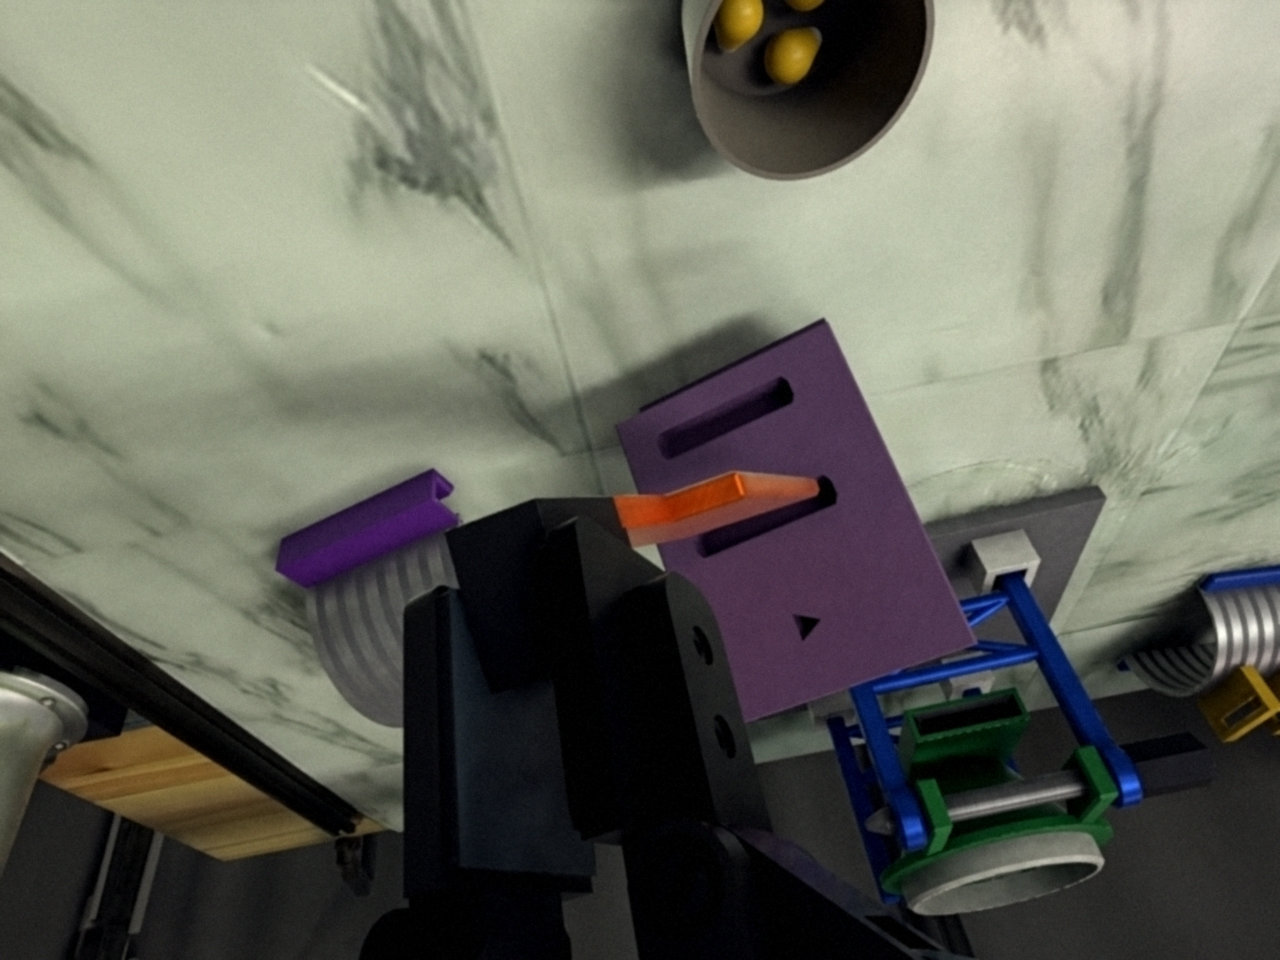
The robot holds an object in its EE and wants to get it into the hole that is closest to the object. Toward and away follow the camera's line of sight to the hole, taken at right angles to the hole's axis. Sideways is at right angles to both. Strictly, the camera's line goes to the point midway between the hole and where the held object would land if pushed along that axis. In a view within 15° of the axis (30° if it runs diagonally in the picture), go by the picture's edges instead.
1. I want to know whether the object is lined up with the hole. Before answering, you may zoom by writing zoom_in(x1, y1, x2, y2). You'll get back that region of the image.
zoom_in(450, 140, 950, 640)
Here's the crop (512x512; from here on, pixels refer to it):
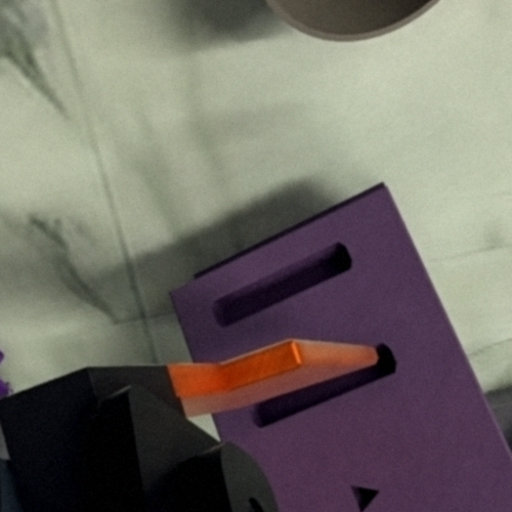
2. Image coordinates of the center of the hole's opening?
(319, 386)
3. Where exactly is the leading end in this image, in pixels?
(304, 377)
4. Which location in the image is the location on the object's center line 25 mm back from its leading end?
(284, 379)
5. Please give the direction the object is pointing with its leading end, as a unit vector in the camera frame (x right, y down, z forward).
[0.36, 0.01, 0.93]
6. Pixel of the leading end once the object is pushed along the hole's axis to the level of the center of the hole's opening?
(319, 385)
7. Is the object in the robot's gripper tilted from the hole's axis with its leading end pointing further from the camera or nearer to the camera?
further
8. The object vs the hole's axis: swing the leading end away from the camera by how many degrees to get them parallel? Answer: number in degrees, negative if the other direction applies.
-5
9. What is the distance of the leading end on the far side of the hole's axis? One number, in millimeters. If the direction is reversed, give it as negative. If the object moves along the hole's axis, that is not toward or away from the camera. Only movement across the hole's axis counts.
0
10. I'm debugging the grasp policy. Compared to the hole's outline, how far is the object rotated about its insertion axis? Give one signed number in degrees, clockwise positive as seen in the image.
5°
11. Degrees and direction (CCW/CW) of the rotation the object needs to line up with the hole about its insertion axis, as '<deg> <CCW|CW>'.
5 CCW
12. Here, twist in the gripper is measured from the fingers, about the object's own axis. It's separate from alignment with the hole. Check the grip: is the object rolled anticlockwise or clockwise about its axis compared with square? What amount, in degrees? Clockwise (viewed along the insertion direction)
6° clockwise
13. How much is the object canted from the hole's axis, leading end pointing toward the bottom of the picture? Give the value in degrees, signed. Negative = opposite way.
-8
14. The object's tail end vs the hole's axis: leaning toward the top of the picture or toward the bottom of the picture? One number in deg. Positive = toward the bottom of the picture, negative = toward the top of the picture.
+8
